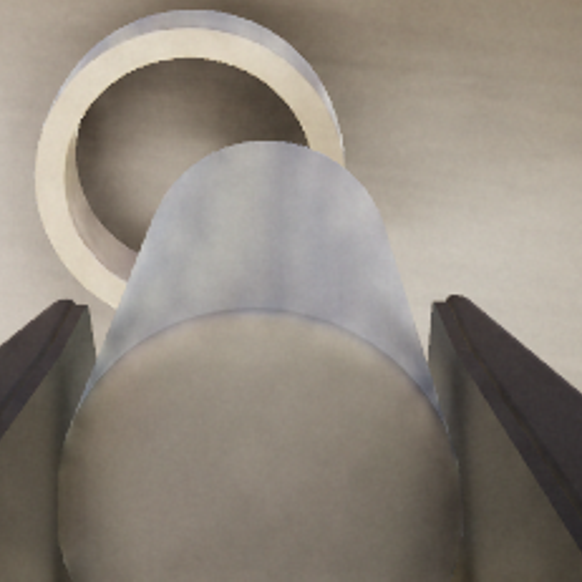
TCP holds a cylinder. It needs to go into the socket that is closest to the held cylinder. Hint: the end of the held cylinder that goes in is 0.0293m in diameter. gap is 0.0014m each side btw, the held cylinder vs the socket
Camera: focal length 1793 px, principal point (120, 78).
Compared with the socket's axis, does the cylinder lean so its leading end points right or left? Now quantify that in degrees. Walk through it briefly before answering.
Leading end at (267, 259)
50 mm back along its center line: (264, 370)
If it were straight, that would be at (272, 418)
The difference has a component of 9.8 px left
At about 10.74 px/mm, that's 9.8 / 10.74 = 0.9 mm
Its rear end leans asin(0.9 / 50) = 1° that way, so its leading end points right
Answer: right, 1 degree

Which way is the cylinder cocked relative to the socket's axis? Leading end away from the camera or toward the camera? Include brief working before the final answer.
If it were straight, the cylinder would be seen about 17° from end-on
It's seen about 12° from end-on
Its rear end leans 17 - 12 = 5° toward the camera, so its leading end points away from the camera
Answer: away

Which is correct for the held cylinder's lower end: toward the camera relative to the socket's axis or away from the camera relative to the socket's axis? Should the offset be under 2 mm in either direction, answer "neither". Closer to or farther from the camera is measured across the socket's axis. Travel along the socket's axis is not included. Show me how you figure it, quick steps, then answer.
Leading end at (267, 259), socket at (188, 180)
Gap along the axis ≈ 17.7 mm
Pushed straight in, it lands at (266, 219)
Its miss has a component of 34.8 px away from the camera
Scale that way ≈ 7.4 px/mm
Offset = 34.8 / 7.4 = 4.7 mm
Answer: away
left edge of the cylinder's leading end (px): (146, 252)
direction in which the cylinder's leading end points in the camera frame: [0.09, -0.11, 0.99]
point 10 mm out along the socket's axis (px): (186, 200)
